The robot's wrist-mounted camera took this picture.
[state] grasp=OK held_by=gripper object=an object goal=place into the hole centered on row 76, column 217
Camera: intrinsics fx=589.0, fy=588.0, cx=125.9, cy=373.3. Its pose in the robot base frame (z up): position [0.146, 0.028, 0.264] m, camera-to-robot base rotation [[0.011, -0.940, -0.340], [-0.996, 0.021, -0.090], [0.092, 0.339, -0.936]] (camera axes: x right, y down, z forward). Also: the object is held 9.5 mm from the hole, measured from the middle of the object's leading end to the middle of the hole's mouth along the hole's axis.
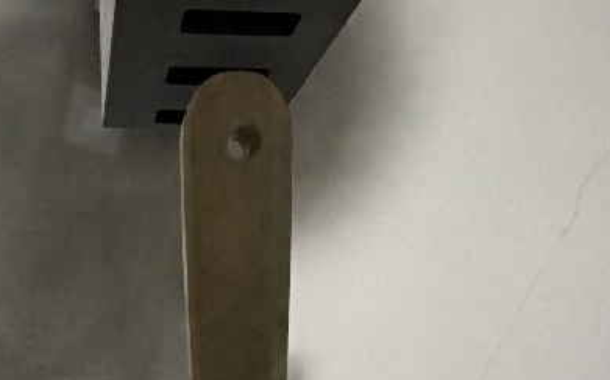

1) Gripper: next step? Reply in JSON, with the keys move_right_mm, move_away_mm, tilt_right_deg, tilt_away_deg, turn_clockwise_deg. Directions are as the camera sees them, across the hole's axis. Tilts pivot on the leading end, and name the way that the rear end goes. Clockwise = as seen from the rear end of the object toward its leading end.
{"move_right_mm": -4.8, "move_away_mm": 16.0, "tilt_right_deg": 2, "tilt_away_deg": -11, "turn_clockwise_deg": 4}
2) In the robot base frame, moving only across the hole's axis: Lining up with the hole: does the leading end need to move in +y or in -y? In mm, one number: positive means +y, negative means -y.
0.2
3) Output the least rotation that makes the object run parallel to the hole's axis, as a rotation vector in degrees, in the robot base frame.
[-1, 11, -1]
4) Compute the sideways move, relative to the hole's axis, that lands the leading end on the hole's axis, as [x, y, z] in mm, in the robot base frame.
[-6.8, 0.2, -15.2]
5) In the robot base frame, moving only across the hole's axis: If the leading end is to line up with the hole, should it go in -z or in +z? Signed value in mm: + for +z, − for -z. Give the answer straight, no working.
-15.2
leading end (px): [235, 74]
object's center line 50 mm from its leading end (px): [236, 269]
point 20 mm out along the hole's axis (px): [220, 143]
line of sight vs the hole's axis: 60°
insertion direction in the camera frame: [-0.03, -1.00, 0.07]
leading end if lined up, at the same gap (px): [218, 108]
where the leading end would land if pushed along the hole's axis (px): [233, 40]
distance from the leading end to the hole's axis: 16.7 mm
